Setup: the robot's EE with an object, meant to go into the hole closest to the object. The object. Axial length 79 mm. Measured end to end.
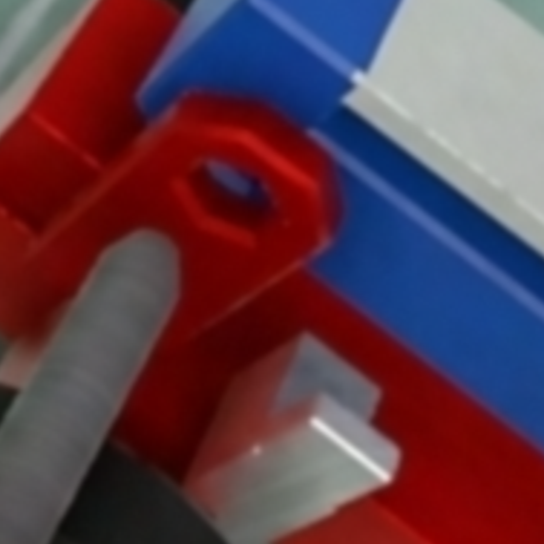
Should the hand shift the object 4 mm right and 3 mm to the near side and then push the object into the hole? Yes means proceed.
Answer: Yes. It's already straight, so go ahead.
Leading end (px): [157, 245]
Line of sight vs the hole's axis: 54°
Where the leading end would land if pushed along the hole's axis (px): [183, 198]
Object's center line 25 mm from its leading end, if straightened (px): [36, 464]
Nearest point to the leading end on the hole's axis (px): [202, 251]
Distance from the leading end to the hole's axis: 5 mm
